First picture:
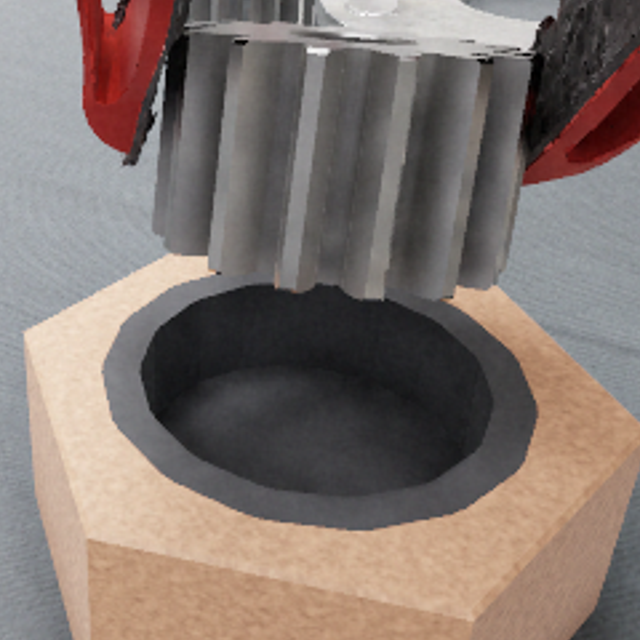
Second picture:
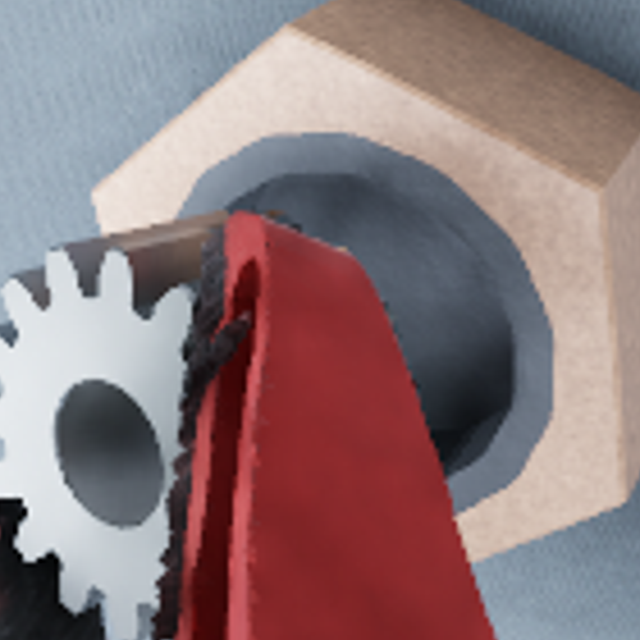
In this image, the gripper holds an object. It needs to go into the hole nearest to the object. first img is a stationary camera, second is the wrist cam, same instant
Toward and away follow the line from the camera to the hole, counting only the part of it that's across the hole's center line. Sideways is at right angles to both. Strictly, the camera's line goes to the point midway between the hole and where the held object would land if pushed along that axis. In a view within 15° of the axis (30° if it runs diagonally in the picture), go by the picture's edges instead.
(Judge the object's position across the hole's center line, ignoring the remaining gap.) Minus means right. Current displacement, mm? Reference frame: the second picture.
3 mm
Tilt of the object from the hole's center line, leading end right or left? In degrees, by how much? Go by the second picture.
right, 15°
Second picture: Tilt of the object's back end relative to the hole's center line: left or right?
left
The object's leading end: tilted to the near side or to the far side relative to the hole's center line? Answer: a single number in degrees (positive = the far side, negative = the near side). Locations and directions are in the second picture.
4
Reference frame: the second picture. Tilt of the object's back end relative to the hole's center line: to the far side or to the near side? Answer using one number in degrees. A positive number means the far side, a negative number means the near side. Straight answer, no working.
-4
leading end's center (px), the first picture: (322, 246)
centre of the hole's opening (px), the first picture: (311, 374)
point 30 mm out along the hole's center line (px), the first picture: (332, 168)
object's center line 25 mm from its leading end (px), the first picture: (350, 42)
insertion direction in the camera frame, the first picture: [0.04, 0.86, 0.51]
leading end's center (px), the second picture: (263, 392)
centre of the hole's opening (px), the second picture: (346, 339)
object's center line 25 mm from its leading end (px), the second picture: (110, 452)
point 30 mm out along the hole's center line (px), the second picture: (226, 465)
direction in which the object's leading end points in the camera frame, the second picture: [0.67, -0.26, 0.69]
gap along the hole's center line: 0.018 m
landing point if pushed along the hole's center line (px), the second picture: (331, 323)
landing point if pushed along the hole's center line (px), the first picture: (311, 362)
